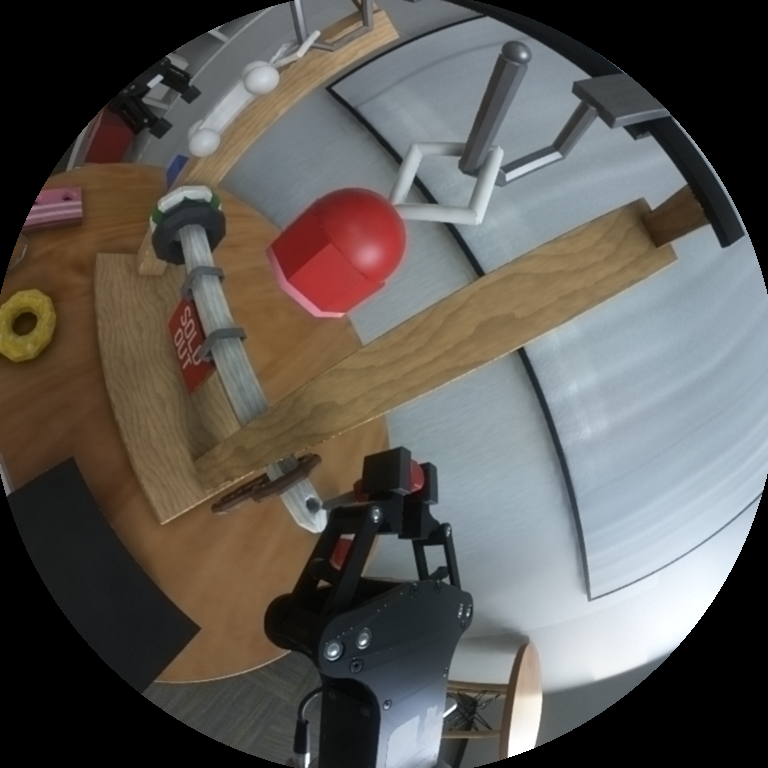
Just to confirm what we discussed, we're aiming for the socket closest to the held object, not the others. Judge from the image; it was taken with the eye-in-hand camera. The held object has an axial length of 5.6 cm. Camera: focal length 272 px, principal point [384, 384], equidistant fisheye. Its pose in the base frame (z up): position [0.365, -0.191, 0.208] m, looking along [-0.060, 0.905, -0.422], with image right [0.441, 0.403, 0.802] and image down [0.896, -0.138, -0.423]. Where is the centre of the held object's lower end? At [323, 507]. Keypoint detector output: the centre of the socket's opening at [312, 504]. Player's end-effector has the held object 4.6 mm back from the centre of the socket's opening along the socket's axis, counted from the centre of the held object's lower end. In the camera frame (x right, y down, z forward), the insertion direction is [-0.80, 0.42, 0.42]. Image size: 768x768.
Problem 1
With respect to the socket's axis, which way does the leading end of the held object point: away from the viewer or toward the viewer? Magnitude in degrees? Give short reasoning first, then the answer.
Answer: If it were straight, the held object would be seen about 44° from end-on
It's seen about 45° from end-on
Its rear end leans 45 - 44 = 1° away from the viewer, so its leading end points toward the viewer
Answer: toward, 1 deg
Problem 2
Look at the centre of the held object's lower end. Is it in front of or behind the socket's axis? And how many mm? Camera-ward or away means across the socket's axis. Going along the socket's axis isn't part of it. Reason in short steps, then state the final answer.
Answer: Leading end at [323, 507], socket at [312, 504]
Gap along the axis ≈ 4.6 mm
Pushed straight in, it lands at [317, 508]
Its miss has a component of 3.2 px away from the viewer
Scale that way ≈ 1.41 px/mm
Offset = 3.2 / 1.41 = 2.3 mm
Answer: behind, 2.3 mm
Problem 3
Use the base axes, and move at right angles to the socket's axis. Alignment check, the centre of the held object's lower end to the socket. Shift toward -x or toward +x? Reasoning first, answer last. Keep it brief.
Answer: Move toward the bottom of the picture ≈ -2.9 mm, along [0.94, -0.34, 0.00]
Move away from the viewer ≈ -2.2 mm, along [0.34, 0.94, 0.00]
x: -2.9 × 0.94 + -2.2 × 0.34 = -3.5 mm
Answer: -x
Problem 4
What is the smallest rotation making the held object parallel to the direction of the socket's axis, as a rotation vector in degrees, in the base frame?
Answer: [2, 4, 0]
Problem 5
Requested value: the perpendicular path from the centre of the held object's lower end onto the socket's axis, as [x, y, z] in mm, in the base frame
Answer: [-3.5, -1.1, 0.0]
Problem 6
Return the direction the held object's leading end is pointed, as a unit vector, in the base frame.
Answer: [0.07, -0.04, -1.00]
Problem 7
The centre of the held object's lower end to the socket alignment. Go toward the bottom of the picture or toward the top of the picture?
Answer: up
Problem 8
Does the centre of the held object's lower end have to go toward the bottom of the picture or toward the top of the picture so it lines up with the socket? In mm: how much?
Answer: up, 2.9 mm
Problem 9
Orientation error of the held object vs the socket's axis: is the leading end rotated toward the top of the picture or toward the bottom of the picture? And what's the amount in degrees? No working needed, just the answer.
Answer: down, 5 deg
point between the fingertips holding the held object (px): [403, 464]
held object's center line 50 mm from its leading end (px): [404, 476]
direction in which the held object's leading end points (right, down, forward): [-0.79, 0.49, 0.38]
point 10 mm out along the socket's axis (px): [325, 501]
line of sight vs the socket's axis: 42 deg
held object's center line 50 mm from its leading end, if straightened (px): [406, 486]
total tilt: 5 deg
